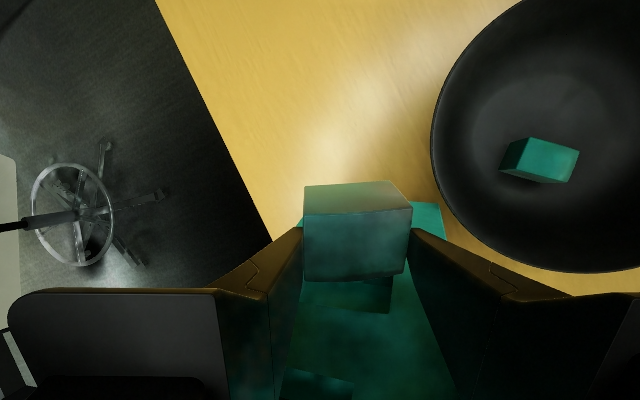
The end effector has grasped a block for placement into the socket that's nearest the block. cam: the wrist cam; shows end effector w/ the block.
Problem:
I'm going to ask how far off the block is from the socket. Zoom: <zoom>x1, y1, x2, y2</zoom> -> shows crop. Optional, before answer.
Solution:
<zoom>230, 180, 450, 400</zoom>
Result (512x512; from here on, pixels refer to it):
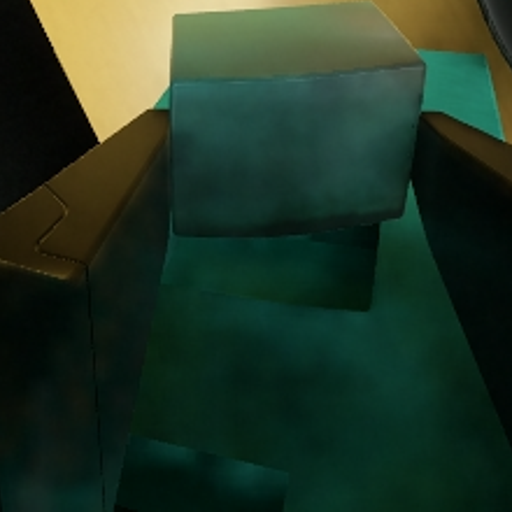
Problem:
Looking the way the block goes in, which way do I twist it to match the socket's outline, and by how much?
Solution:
Clockwise, 20°
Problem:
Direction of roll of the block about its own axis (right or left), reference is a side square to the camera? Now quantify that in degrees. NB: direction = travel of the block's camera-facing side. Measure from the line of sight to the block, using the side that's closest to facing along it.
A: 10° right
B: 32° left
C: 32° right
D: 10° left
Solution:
A
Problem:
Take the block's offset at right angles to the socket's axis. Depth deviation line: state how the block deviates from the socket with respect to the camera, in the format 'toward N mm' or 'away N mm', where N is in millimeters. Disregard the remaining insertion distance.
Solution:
toward 5.0 mm
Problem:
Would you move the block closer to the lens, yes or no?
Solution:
No
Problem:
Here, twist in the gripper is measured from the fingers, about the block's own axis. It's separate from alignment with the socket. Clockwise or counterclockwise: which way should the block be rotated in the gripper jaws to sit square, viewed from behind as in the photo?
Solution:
Clockwise
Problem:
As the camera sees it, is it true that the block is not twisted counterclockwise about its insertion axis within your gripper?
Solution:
No
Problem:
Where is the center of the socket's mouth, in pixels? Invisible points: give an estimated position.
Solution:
(262, 228)
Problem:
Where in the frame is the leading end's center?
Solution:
(277, 183)
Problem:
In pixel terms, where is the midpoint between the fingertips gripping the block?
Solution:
(279, 140)
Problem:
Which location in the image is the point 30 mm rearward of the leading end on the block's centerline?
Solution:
(281, 34)
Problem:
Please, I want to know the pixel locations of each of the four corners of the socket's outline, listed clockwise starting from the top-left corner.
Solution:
(183, 163), (383, 189), (373, 320), (119, 275)
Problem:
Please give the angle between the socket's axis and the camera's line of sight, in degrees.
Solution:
52°
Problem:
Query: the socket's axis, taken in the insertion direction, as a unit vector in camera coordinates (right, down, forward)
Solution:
[0.03, 0.92, 0.39]
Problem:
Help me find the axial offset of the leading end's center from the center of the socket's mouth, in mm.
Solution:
14.5 mm
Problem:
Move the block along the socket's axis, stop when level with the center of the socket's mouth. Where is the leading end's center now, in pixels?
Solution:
(276, 245)
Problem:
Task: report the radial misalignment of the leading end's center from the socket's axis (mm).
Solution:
5.8 mm
